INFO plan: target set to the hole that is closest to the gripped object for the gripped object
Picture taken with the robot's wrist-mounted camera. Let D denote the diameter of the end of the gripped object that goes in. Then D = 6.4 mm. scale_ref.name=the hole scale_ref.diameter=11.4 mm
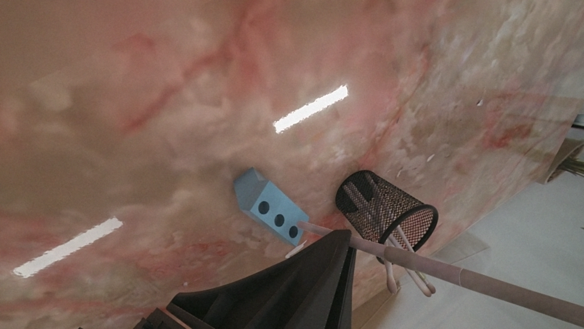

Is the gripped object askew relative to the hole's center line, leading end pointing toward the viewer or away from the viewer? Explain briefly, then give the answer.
If it were straight, the gripped object would be seen about 43° from end-on
It's seen about 39° from end-on
Its back end leans 43 - 39 = 4° toward the viewer, so its leading end points away from the viewer
=> Away
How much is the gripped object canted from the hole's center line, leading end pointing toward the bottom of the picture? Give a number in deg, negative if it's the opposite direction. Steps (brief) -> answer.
Leading end at (298, 223)
50 mm back along its center line: (344, 239)
If it were straight, that would be at (348, 232)
The difference has a component of 6.7 px toward the bottom of the picture
At about 1.61 px/mm, that's 6.7 / 1.61 = 4.2 mm
Its back end leans asin(4.2 / 50) = 5° that way, so its leading end points toward the top of the picture
=> -5
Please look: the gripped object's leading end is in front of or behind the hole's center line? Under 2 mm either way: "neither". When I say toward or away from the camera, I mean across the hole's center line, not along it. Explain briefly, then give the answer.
Leading end at (298, 223), hole at (279, 220)
Gap along the axis ≈ 20.5 mm
Pushed straight in, it lands at (283, 221)
Its miss has a component of 3.7 px away from the viewer
Scale that way ≈ 0.85 px/mm
Offset = 3.7 / 0.85 = 4.4 mm
=> Behind
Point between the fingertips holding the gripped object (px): (345, 235)
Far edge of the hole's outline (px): (284, 221)
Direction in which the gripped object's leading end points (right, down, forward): [-0.58, 0.05, 0.82]
